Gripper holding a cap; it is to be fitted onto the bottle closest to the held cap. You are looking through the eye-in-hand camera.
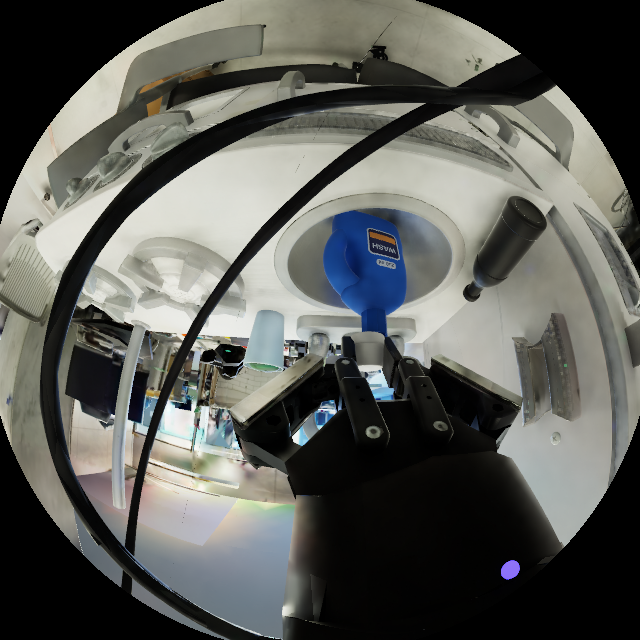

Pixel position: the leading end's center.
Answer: [367, 337]

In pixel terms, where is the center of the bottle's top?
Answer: [374, 335]

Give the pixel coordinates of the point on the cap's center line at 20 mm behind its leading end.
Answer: [367, 364]

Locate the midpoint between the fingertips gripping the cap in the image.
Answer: [365, 347]

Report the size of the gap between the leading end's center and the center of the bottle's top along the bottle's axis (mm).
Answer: 3.4 mm

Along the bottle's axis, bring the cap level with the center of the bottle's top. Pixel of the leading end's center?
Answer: [367, 333]

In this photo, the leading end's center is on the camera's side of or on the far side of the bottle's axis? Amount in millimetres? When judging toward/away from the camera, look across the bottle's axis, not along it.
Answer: camera's side, 5.7 mm

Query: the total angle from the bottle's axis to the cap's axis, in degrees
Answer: 2°
